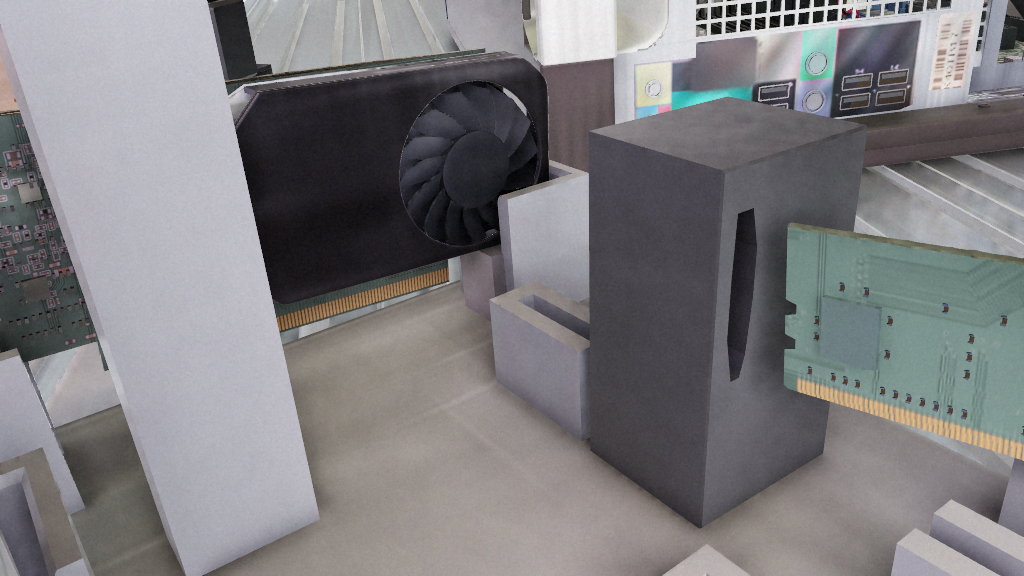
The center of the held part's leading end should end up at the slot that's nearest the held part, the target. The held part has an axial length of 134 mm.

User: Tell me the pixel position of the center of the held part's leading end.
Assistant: [786, 308]
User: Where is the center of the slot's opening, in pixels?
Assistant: [741, 298]
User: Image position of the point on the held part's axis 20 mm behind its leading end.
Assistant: [903, 335]
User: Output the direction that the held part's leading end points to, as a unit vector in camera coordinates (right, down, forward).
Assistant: [-0.71, -0.20, 0.67]
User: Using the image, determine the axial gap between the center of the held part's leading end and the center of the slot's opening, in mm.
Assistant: 7.4
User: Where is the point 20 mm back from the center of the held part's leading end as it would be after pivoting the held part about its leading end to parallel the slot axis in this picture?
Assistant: [891, 352]
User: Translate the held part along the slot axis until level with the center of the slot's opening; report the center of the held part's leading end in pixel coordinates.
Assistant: [752, 294]
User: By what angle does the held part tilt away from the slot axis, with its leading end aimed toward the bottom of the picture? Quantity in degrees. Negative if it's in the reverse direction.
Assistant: 9
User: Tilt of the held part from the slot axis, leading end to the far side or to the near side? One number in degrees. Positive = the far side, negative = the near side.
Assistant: -6
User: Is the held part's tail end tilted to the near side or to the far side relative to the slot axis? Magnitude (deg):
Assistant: 6 degrees to the far side
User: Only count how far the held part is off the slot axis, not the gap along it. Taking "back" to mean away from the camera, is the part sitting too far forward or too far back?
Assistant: too far back
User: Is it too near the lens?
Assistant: No
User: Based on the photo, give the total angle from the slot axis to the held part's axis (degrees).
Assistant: 11
